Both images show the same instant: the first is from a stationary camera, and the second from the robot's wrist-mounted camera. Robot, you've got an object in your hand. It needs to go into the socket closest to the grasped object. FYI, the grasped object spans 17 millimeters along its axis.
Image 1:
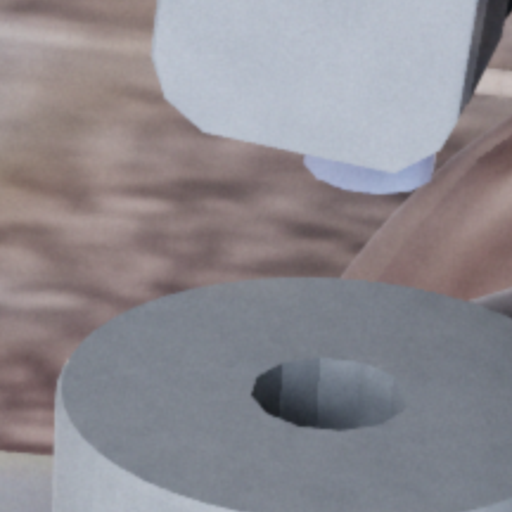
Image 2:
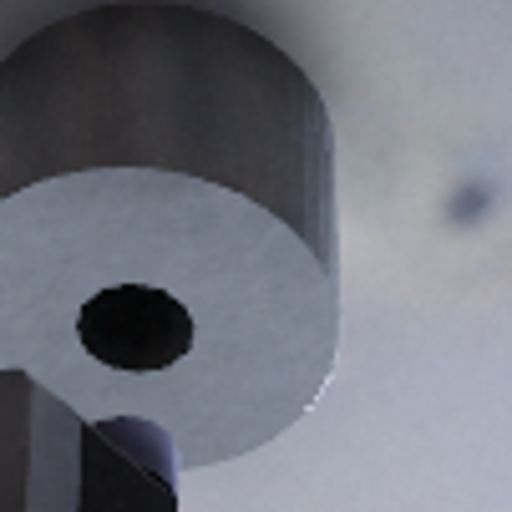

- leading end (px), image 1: (369, 165)
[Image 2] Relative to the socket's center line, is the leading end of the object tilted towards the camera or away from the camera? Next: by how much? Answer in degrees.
away, 1°
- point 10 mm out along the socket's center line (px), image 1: (338, 248)
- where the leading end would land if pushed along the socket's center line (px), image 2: (139, 313)
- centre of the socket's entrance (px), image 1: (330, 393)
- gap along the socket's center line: 15.4 mm
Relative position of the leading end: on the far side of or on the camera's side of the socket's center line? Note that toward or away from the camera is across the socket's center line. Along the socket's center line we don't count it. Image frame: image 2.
camera's side
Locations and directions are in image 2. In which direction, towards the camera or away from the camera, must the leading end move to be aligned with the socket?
away
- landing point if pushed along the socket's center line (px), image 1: (355, 390)
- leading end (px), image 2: (126, 454)
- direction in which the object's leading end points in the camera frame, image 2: [0.04, -0.50, 0.87]
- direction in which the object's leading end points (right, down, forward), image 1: [-0.10, 0.88, 0.46]
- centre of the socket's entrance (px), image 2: (135, 328)
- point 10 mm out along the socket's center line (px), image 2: (126, 417)
